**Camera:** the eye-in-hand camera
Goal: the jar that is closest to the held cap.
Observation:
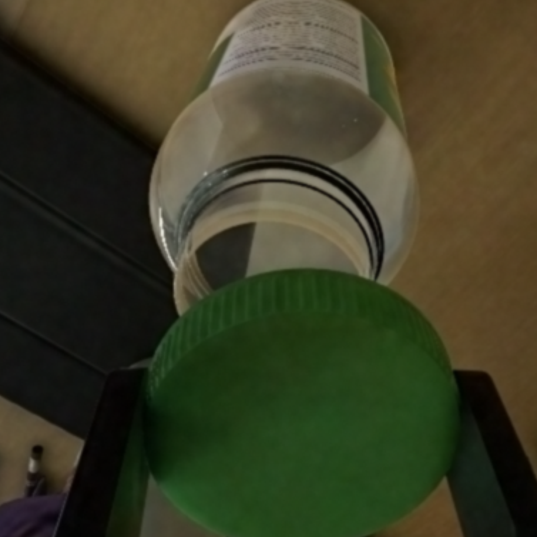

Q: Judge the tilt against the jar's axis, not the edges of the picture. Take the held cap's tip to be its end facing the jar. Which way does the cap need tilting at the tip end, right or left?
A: Right
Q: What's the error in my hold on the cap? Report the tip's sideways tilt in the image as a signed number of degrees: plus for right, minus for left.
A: -4.7°
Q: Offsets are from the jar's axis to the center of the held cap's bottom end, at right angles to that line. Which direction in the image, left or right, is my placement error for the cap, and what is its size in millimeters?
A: Right, 8.4 mm
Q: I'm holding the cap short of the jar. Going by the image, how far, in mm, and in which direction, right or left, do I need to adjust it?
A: 8.4 mm, left
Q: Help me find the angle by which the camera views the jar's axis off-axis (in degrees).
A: 38.4
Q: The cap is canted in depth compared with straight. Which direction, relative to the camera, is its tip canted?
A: Away from the camera
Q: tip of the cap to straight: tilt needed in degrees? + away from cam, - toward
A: -5.0°
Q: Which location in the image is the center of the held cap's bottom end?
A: (301, 398)
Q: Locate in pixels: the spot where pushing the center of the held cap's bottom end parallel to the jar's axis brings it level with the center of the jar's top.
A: (308, 293)
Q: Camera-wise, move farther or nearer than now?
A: Farther
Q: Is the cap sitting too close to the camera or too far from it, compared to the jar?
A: Too close
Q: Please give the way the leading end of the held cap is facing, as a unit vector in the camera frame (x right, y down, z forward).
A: [-0.06, -0.46, 0.89]
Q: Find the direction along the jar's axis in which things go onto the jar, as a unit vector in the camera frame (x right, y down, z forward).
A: [0.03, -0.53, 0.85]
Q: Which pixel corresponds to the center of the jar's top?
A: (272, 301)
